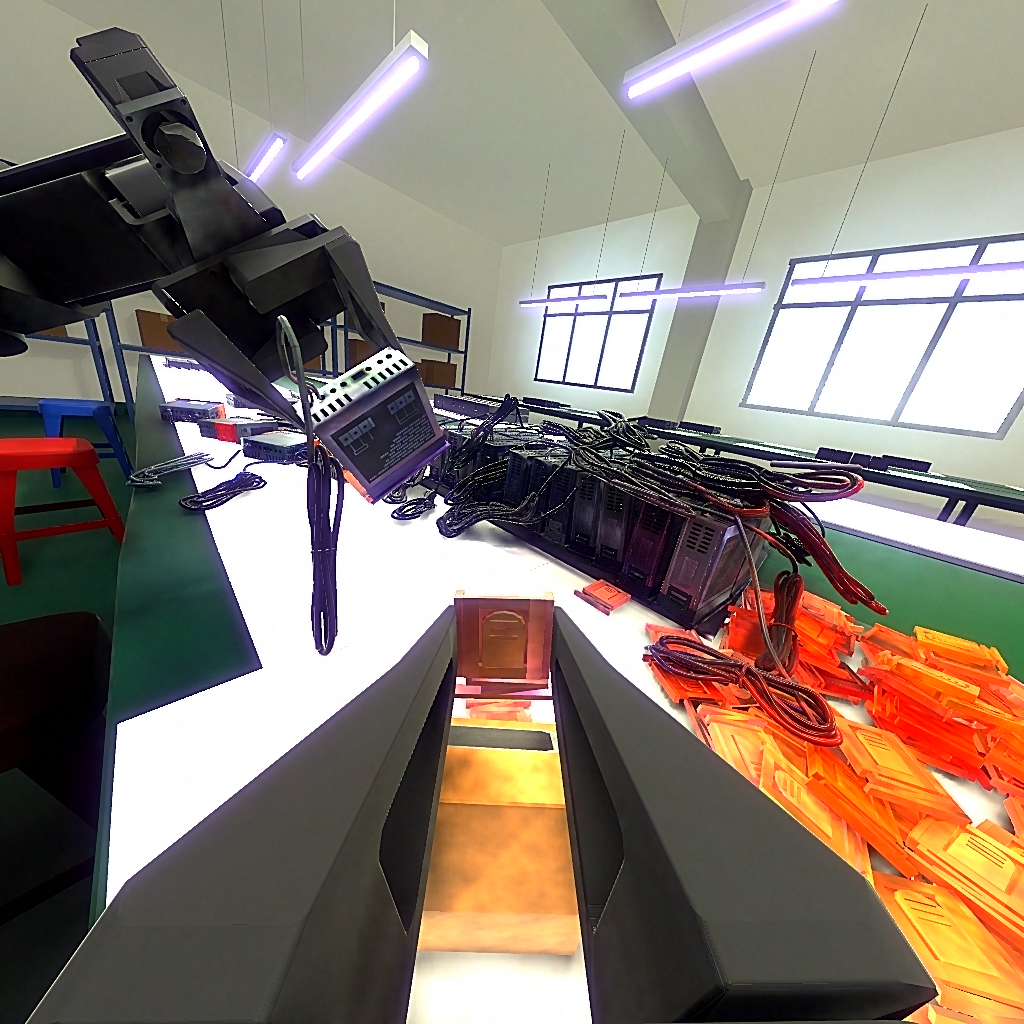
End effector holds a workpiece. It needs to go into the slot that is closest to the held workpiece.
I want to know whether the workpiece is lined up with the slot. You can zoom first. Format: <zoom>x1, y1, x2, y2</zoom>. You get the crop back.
<zoom>360, 550, 590, 780</zoom>
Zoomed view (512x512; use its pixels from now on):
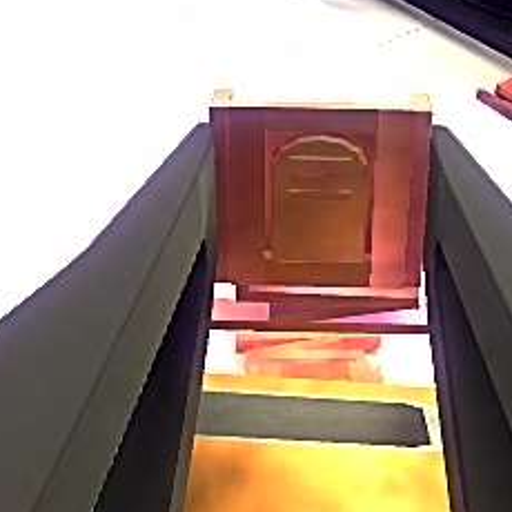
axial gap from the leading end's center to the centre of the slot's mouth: 14.6 mm
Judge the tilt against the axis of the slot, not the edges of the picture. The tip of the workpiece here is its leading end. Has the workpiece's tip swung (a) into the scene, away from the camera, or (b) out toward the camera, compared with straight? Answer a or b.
a
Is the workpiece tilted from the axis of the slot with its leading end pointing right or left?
right
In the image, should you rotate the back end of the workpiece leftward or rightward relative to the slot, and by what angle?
Rightward, 4°
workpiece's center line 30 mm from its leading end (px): [320, 139]
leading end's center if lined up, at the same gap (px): [313, 320]
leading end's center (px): [316, 321]
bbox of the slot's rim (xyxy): [170, 389, 432, 448]
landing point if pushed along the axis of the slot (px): [305, 418]
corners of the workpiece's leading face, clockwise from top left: [205, 308], [427, 312], [431, 335], [200, 330]
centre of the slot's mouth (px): [302, 418]
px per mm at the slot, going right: 6.9
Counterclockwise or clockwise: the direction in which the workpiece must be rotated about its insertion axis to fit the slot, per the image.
counterclockwise
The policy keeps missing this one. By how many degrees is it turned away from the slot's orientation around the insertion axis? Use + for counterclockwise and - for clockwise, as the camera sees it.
-2°
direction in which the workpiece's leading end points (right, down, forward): [-0.03, 0.96, 0.29]
